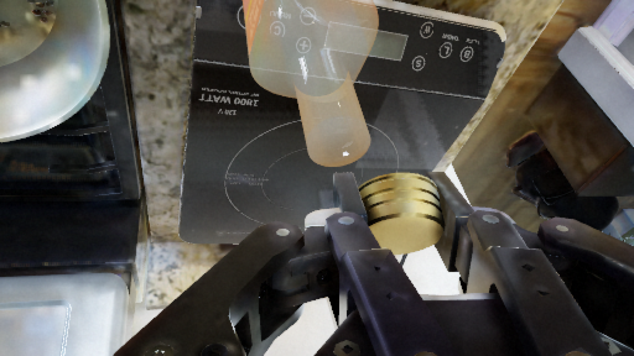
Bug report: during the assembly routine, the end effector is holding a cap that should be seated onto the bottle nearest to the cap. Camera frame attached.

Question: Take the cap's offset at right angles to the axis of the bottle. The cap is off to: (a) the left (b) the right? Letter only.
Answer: b

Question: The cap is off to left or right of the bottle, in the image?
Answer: Right

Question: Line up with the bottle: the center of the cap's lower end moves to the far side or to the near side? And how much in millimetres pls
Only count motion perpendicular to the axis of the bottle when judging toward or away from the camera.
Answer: near side, 8.9 mm

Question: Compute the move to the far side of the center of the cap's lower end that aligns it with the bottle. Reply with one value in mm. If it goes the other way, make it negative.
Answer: -8.9

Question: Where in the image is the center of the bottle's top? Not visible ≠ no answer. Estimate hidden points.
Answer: x=339, y=146

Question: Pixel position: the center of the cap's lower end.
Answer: x=394, y=196

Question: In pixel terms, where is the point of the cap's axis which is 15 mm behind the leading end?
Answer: x=399, y=233

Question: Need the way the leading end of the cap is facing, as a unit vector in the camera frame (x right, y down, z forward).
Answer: [-0.03, -0.82, 0.57]

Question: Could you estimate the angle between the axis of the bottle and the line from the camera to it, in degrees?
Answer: 49°

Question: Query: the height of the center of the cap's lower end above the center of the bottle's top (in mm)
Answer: 23.4 mm

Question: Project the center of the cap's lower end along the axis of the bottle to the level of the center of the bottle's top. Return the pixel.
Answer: x=378, y=149

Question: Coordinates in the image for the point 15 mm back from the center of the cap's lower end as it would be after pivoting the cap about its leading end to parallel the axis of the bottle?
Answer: x=406, y=231
